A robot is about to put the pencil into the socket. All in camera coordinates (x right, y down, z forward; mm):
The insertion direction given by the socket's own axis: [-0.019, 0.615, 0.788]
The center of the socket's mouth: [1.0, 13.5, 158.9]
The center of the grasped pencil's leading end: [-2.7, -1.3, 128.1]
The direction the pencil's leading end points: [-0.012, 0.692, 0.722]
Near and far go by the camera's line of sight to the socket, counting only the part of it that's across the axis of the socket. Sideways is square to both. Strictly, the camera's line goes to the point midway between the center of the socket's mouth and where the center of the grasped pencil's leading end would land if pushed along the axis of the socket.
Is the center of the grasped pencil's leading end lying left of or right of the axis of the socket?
left

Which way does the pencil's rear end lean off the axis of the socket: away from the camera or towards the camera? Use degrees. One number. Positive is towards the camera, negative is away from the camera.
-6

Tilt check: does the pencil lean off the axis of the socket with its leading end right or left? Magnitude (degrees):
0°

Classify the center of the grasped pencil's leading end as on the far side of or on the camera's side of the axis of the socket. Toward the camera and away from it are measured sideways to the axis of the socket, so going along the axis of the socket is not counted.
camera's side
